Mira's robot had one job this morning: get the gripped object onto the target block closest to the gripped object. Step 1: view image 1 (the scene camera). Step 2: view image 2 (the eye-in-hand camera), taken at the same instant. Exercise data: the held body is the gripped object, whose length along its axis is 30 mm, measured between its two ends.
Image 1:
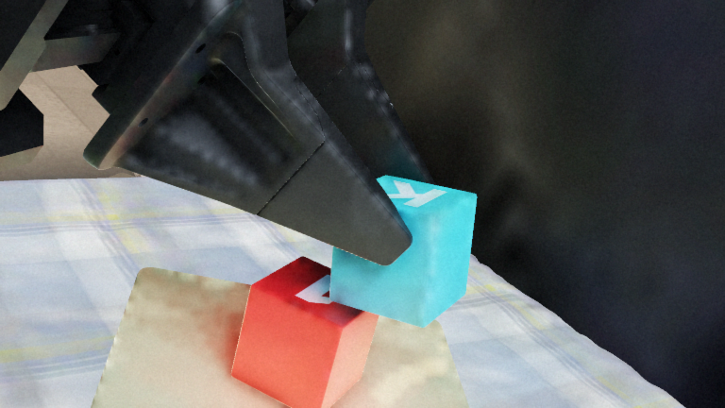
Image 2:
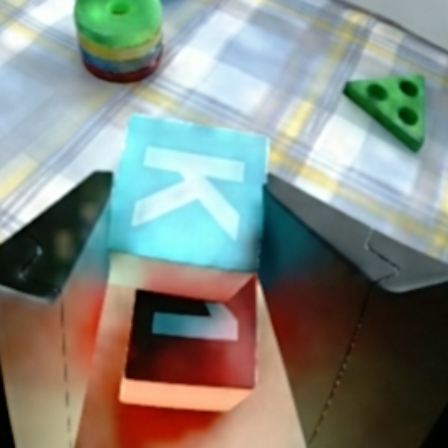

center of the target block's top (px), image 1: (320, 288)
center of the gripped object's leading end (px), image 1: (398, 298)
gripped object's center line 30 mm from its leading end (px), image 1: (408, 195)
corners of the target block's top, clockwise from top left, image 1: (249, 284), (301, 253), (387, 292), (342, 328)
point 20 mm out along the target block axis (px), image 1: (336, 225)
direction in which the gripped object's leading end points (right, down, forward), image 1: [-0.07, 0.95, 0.29]
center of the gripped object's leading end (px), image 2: (175, 235)
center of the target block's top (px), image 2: (195, 325)
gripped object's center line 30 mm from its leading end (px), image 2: (190, 189)
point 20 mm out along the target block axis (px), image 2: (209, 293)
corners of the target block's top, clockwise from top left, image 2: (137, 262), (258, 272), (257, 389), (122, 380)
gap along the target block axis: 4.0 mm
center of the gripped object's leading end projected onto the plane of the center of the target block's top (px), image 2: (173, 243)
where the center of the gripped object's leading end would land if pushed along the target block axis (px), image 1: (395, 310)
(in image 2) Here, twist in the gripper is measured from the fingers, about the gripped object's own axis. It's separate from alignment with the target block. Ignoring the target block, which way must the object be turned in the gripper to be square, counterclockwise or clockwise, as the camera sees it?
It must be turned counterclockwise in the gripper.
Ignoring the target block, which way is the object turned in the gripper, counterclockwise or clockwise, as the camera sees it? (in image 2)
It's turned clockwise in the gripper.
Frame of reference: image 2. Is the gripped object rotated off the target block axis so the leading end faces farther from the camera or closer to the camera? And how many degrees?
farther, 10°
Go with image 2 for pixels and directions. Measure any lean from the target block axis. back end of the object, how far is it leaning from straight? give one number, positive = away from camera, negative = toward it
-10°
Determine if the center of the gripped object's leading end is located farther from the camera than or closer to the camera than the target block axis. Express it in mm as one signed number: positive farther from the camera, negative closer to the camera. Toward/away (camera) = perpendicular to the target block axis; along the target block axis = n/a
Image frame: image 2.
19.1
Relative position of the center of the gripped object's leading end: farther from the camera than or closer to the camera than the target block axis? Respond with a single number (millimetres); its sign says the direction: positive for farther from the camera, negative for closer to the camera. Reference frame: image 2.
19.1
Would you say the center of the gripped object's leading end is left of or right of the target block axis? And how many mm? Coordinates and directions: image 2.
left, 10.8 mm
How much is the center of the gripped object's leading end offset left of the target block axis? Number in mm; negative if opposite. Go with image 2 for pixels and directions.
10.8
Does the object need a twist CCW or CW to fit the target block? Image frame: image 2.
It needs a 4° twist CCW.
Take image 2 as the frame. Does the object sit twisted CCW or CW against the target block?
It sits twisted 4° CW.
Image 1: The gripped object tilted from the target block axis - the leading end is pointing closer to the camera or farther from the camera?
closer
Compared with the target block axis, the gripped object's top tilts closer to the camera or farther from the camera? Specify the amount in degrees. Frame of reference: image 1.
farther, 3°
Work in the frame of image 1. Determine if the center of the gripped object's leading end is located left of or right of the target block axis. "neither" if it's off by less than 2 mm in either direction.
right
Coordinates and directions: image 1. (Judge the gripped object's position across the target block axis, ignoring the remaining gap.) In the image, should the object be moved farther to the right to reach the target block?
No
